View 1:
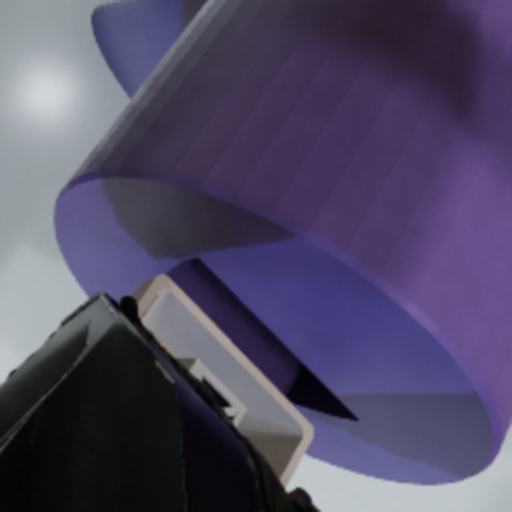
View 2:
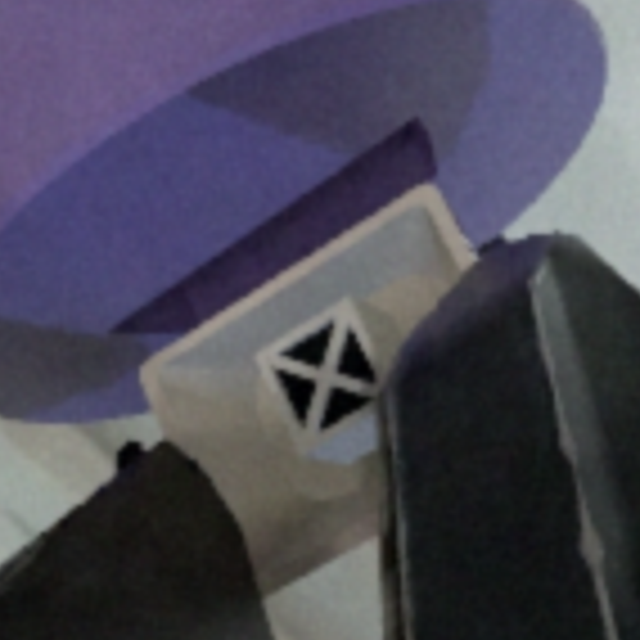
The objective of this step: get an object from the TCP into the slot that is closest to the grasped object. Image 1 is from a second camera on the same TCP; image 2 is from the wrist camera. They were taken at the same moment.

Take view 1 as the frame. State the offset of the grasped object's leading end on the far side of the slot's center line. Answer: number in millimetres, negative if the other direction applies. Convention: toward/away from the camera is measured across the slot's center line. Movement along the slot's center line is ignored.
1.6
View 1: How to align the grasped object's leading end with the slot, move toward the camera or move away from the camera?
toward
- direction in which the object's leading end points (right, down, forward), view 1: [0.53, -0.70, 0.48]
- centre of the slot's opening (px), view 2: [288, 242]
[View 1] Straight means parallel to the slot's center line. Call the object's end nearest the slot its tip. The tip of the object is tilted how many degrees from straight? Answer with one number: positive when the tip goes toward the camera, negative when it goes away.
-2.7°
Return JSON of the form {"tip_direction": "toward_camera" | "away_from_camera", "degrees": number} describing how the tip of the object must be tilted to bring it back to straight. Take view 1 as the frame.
{"tip_direction": "toward_camera", "degrees": 2.7}
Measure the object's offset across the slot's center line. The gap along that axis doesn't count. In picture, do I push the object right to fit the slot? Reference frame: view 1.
Yes
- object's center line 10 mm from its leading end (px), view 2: [367, 420]
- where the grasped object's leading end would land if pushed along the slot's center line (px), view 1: [226, 334]
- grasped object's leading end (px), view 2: [306, 289]
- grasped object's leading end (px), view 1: [214, 353]
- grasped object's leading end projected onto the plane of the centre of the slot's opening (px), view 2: [291, 260]
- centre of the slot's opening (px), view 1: [250, 342]
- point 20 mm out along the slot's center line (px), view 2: [428, 513]
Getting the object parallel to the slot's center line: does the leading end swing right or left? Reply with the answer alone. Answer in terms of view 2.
left
